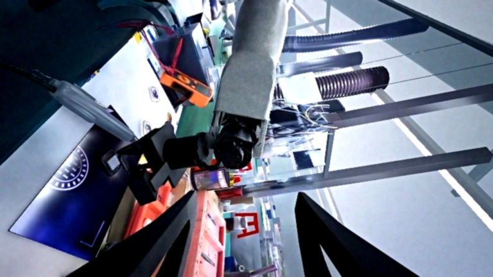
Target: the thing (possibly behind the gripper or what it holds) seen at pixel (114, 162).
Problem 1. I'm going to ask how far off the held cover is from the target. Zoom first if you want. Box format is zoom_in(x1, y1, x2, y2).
zoom_in(60, 110, 160, 210)
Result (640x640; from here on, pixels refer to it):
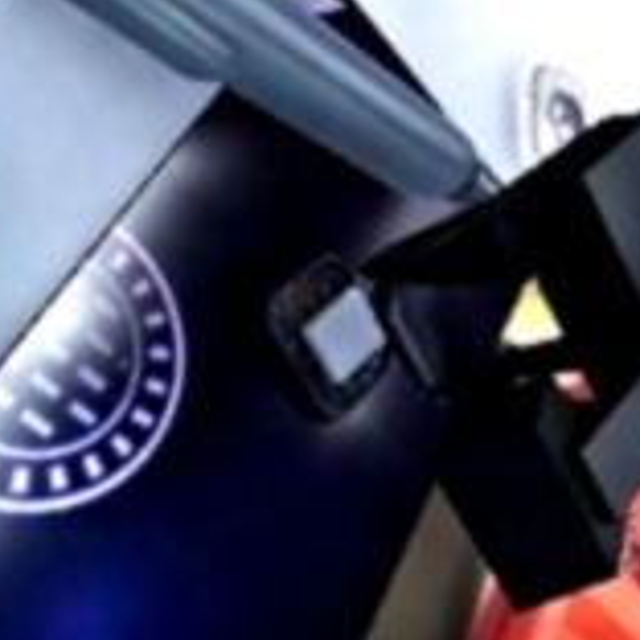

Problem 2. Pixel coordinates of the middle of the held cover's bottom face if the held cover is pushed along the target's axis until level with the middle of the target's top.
(344, 339)

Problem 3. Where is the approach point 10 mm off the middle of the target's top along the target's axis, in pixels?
(381, 327)

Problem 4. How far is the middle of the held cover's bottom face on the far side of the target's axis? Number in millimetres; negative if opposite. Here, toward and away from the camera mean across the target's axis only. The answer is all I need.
-3.0

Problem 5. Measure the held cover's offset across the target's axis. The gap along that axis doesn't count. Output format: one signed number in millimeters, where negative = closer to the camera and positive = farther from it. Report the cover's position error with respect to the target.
-3.0

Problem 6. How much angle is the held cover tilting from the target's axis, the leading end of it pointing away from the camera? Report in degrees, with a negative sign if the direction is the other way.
-4

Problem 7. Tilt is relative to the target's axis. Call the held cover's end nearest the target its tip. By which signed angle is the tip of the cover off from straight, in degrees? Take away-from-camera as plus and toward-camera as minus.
-4°

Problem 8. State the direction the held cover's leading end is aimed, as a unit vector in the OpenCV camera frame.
[-0.97, 0.22, 0.04]

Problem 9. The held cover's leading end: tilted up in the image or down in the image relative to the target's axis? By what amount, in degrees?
2 degrees down

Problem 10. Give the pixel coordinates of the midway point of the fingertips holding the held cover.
(413, 323)

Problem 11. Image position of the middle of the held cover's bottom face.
(425, 324)
